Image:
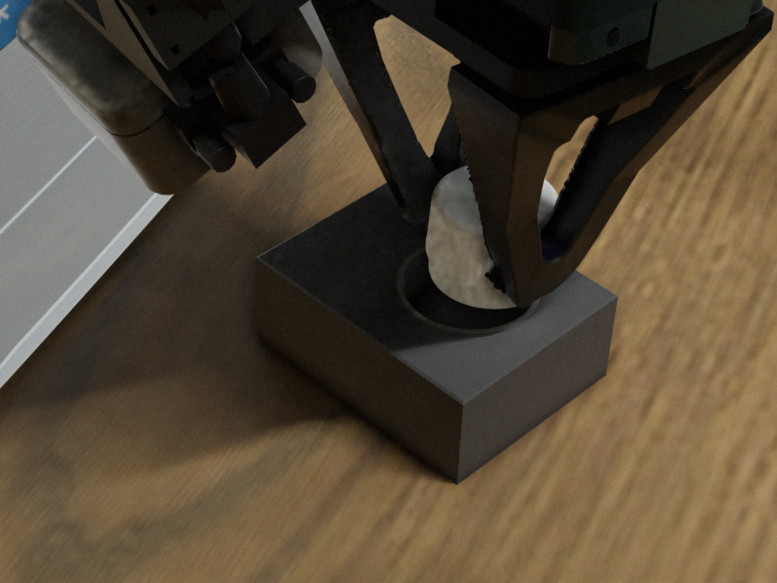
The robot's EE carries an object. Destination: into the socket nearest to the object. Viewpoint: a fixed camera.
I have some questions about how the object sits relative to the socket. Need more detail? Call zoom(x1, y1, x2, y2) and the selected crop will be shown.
zoom(360, 120, 680, 440)
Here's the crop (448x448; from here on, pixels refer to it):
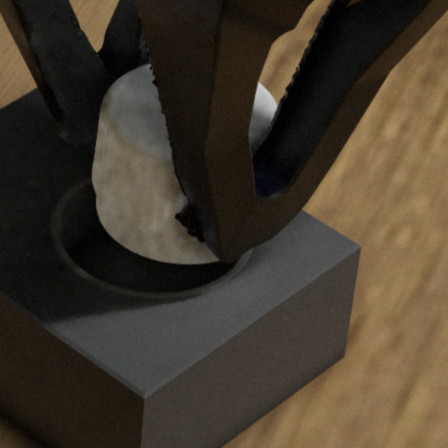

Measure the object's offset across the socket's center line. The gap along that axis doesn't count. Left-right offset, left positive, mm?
-4.7 mm

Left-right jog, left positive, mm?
4.7 mm

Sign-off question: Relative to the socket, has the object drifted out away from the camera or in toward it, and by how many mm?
Out away from the camera, 3.1 mm

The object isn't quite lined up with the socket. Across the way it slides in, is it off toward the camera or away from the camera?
away
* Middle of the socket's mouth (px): (152, 229)
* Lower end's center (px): (182, 209)
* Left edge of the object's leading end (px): (95, 202)
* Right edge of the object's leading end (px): (269, 216)
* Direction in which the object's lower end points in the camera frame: [-0.03, 0.76, 0.64]
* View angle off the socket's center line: 50°
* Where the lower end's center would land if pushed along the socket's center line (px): (181, 220)
